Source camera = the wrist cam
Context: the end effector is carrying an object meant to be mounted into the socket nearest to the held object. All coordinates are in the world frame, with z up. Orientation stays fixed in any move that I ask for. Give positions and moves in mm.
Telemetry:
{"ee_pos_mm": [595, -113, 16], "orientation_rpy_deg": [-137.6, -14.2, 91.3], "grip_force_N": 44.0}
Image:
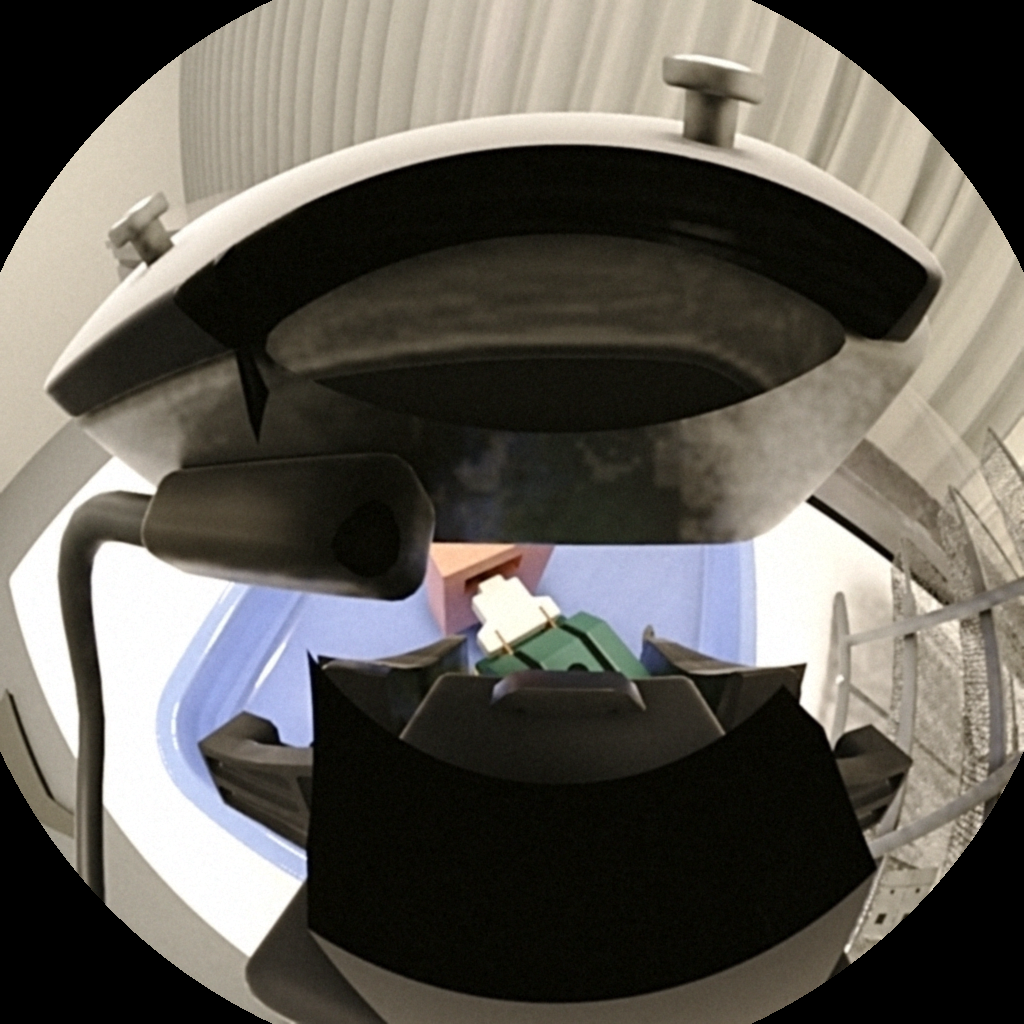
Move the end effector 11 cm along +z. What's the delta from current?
[0, 0, 110]
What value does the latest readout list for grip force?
44.0 N
